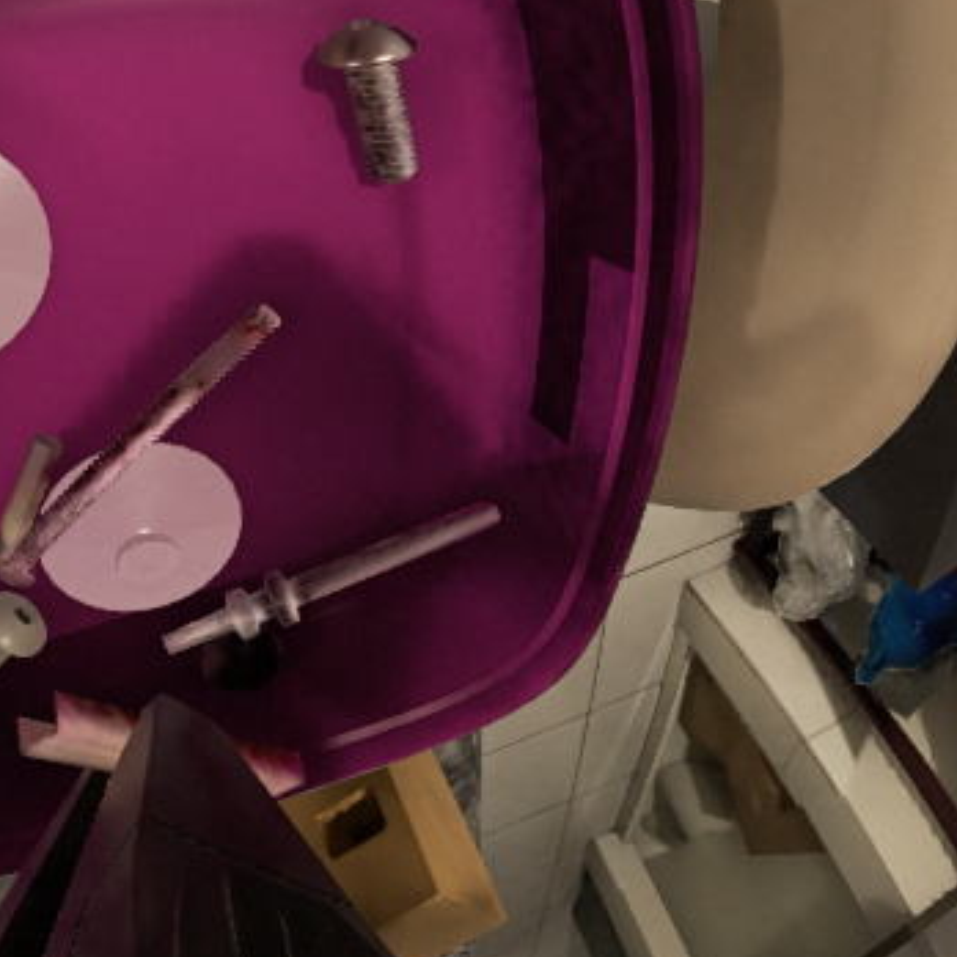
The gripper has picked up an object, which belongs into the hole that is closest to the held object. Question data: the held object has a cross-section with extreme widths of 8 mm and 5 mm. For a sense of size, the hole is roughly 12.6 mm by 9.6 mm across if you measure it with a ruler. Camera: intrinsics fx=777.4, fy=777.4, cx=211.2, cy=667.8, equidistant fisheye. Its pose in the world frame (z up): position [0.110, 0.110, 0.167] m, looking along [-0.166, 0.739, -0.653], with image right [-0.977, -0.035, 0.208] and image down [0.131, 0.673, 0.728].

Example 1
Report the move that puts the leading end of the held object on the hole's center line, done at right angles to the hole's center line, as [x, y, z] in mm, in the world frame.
[1.0, 1.0, 1.2]
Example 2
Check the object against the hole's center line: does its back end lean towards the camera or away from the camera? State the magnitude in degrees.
towards, 4 degrees
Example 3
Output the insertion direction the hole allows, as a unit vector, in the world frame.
[-0.69, 0.72, 0.00]
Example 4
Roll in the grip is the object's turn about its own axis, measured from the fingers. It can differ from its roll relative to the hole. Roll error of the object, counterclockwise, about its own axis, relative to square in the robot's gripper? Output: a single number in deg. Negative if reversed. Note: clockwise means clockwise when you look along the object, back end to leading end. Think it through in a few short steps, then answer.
Across its leading end, its midline runs from (279, 762) to (286, 792)
Square in the fingers, that would run from (276, 764) to (289, 790)
So it's rolled about 14° clockwise
=> -14
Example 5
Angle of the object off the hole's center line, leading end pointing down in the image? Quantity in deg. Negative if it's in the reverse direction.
-9
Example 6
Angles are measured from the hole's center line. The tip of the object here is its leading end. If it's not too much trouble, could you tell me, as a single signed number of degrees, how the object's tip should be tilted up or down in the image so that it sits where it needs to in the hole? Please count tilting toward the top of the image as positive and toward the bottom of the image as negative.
-9°
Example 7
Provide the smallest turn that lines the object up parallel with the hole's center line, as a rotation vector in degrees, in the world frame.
[6, 6, -5]
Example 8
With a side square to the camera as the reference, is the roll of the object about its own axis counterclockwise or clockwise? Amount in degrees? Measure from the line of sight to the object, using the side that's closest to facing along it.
counterclockwise, 30 degrees
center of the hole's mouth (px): (350, 822)
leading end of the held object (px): (282, 777)
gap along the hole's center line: 21.8 mm
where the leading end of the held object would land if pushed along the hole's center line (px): (355, 813)
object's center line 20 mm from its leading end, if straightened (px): (197, 734)
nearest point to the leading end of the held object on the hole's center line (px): (278, 787)
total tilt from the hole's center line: 10 degrees
